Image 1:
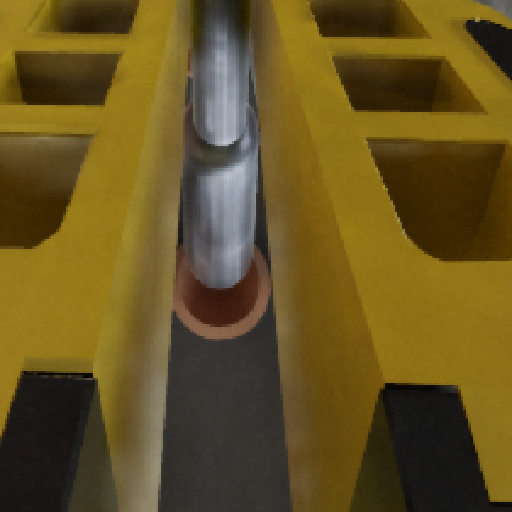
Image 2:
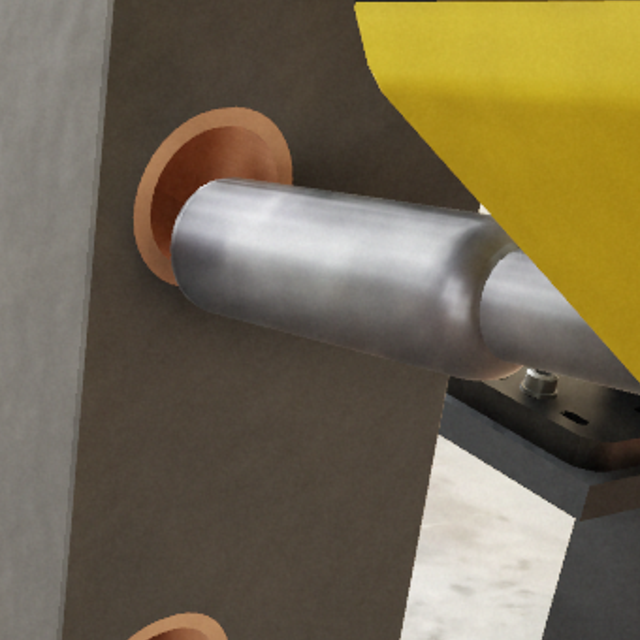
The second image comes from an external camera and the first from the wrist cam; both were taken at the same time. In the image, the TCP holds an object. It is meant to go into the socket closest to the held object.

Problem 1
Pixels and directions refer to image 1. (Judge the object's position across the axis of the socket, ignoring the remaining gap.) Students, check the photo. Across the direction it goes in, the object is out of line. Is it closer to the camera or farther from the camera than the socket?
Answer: Farther

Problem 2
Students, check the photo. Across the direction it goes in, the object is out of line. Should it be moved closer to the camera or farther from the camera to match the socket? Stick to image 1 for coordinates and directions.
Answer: Closer

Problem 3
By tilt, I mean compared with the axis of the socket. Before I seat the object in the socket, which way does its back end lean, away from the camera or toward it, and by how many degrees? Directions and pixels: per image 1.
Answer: Toward the camera, by 13 degrees.

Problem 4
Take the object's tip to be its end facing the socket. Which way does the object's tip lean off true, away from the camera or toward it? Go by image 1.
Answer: Away
